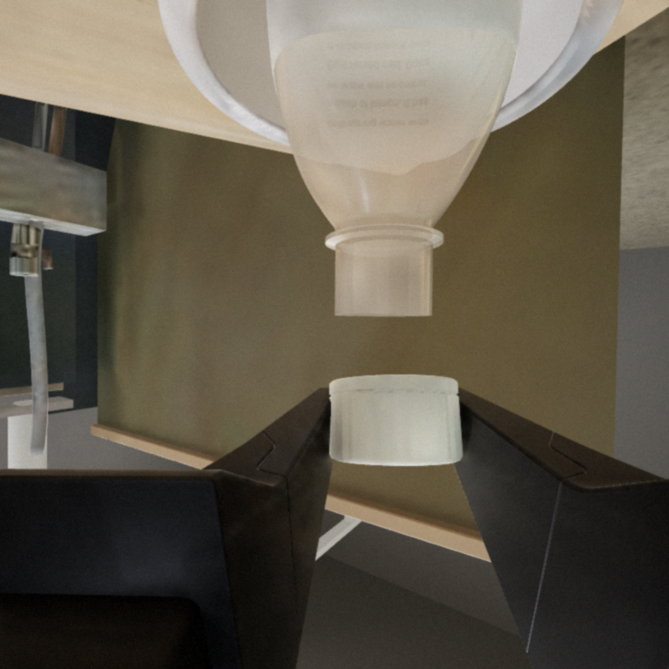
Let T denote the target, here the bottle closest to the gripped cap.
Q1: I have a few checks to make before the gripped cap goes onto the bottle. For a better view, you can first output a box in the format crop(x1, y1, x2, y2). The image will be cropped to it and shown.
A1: crop(250, 250, 470, 470)
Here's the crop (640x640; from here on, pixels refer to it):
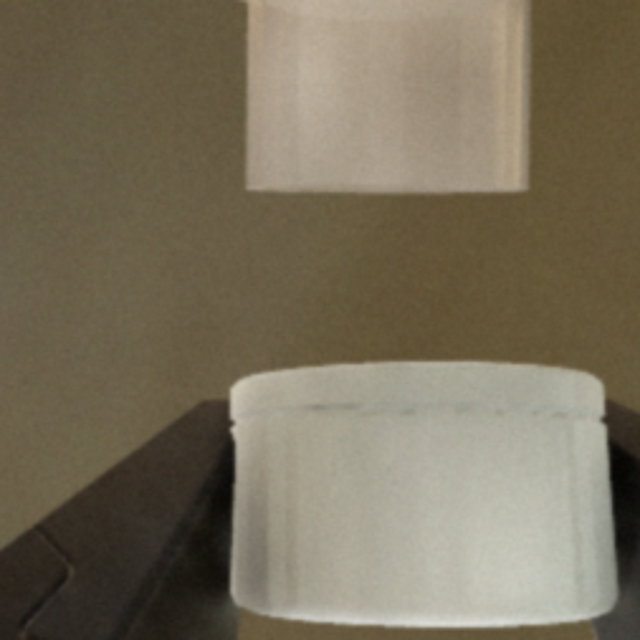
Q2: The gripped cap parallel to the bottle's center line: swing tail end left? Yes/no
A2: Yes
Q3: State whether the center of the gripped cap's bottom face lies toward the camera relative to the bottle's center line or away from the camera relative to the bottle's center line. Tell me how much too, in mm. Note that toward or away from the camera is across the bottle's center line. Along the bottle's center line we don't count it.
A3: Can't tell exactly from this view: somewhere between 16.0 mm toward and 10.0 mm away. A closer look or another angle would help.
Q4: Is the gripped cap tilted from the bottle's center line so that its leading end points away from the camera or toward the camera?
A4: Away
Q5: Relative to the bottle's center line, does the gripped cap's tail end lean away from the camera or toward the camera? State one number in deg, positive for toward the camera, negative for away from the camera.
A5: 14.2
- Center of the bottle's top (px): (385, 190)
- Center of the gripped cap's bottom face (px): (412, 384)
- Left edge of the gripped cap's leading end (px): (232, 386)
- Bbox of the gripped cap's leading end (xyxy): [230, 361, 602, 401]
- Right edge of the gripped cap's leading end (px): (599, 382)
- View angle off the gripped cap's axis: 84.0°
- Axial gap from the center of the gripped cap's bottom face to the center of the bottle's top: 17.3 mm
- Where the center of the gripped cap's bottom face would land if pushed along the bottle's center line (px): (414, 190)
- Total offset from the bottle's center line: 2.6 mm
